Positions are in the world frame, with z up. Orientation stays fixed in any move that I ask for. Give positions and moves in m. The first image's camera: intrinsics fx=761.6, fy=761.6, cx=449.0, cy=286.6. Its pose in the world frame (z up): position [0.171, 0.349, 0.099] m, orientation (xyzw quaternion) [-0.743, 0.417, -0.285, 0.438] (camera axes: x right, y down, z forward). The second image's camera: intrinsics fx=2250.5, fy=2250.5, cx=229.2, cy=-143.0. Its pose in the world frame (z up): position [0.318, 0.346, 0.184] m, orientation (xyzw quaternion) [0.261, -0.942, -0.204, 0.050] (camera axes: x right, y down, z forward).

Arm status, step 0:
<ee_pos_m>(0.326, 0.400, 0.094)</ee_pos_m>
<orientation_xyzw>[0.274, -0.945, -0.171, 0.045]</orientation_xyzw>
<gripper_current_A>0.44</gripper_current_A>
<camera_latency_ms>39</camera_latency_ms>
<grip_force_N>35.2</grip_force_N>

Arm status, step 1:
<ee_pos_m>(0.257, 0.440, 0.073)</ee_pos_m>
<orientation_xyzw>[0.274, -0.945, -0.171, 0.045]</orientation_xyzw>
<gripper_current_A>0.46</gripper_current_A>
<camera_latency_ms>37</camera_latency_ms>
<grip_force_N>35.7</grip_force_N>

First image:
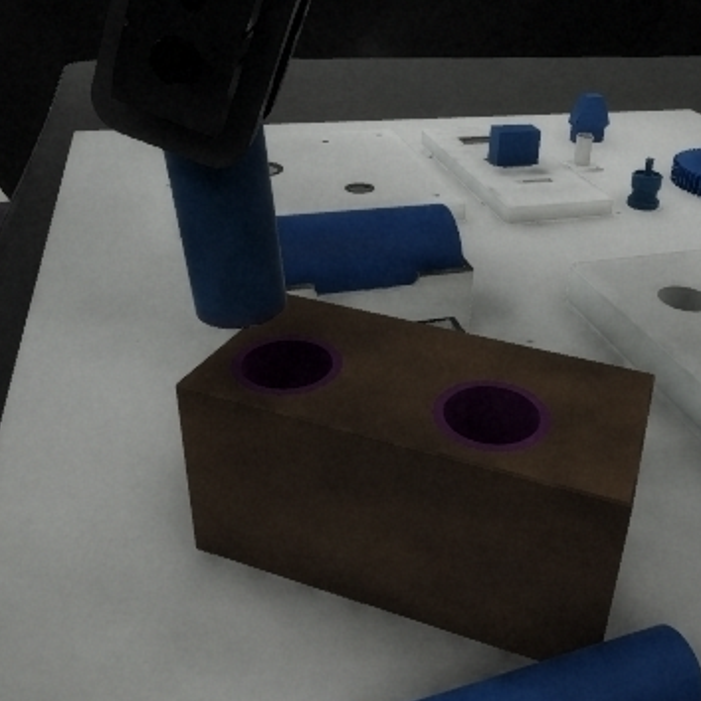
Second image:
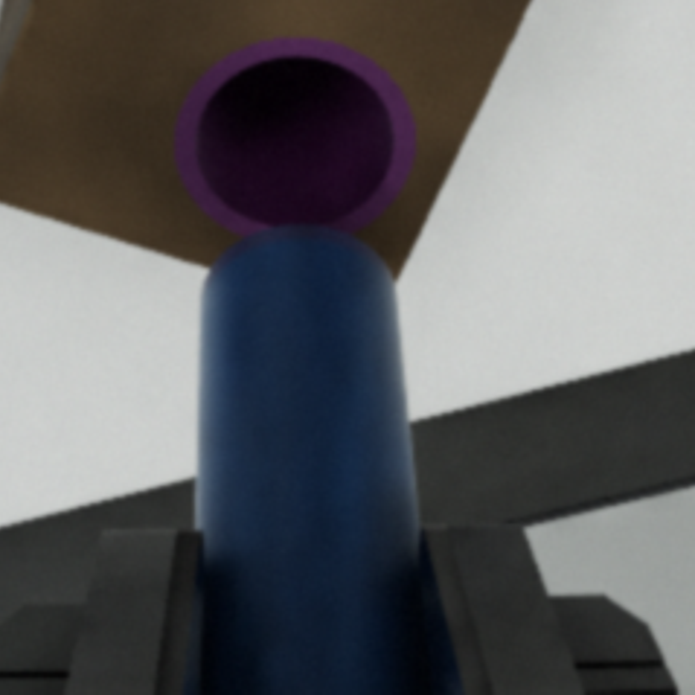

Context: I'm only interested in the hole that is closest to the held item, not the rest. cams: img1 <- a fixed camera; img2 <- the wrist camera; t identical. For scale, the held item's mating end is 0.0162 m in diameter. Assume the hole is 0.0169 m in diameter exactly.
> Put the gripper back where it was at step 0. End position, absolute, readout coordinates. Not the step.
(0.326, 0.400, 0.094)

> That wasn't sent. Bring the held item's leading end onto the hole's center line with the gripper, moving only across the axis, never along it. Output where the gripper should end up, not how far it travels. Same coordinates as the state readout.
(0.261, 0.434, 0.073)
